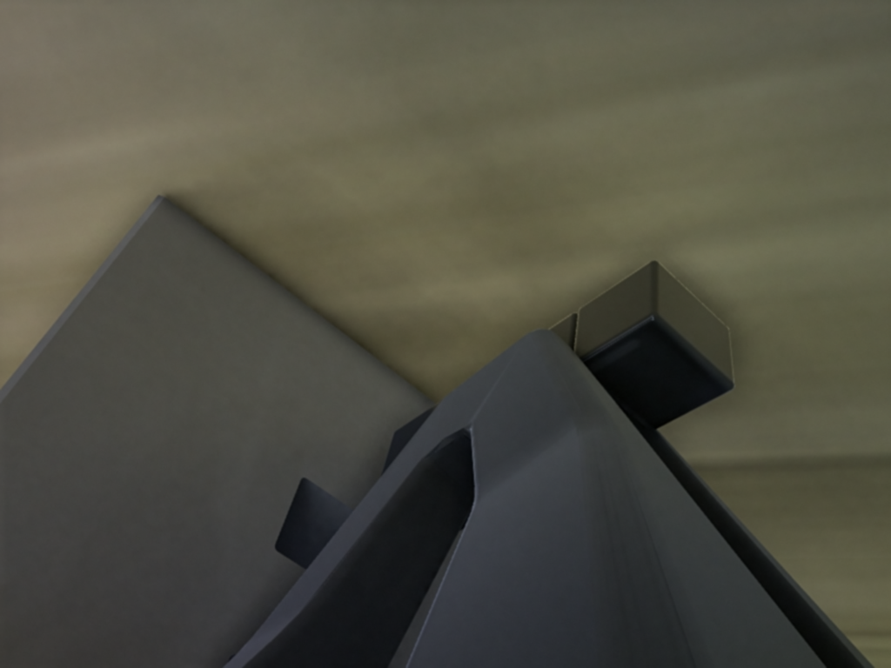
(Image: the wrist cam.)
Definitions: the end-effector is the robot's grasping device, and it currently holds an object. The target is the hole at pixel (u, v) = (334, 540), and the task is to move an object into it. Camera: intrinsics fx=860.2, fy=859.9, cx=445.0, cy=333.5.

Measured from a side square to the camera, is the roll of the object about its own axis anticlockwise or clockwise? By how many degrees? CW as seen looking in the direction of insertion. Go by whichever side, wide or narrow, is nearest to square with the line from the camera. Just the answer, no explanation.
anticlockwise, 34°

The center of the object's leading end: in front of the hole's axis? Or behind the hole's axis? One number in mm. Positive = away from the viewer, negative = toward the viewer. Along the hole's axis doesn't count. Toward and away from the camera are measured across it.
12

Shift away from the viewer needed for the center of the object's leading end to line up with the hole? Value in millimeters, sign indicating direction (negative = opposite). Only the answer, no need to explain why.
-12

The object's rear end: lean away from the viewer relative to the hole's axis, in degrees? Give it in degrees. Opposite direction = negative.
0

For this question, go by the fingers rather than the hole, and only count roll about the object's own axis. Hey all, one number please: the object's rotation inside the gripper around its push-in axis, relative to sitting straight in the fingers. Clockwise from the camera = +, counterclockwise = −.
-5°

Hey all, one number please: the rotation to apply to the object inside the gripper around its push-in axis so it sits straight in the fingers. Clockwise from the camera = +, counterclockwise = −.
5°
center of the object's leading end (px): (421, 483)
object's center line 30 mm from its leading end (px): (621, 365)
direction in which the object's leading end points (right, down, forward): [-0.65, 0.48, 0.59]
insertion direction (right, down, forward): [-0.65, 0.48, 0.59]
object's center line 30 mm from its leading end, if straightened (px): (621, 366)
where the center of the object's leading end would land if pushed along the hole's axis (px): (399, 496)
